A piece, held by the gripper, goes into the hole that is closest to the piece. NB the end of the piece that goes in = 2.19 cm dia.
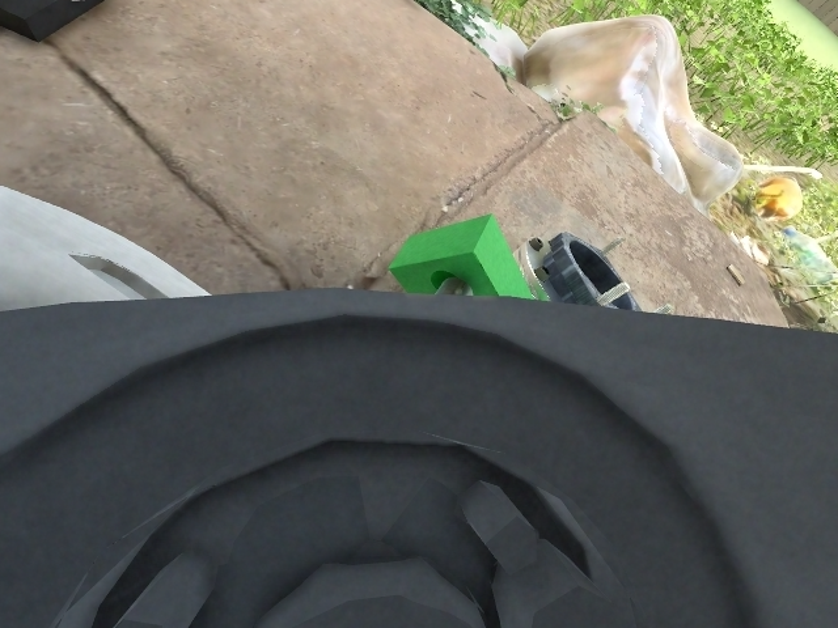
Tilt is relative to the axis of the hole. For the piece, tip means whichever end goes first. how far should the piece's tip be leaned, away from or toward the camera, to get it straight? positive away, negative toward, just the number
-8°
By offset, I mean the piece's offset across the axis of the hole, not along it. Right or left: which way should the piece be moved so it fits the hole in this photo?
left
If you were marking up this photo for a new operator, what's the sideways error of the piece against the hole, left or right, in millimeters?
Right, 8 mm
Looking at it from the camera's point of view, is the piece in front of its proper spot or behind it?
front
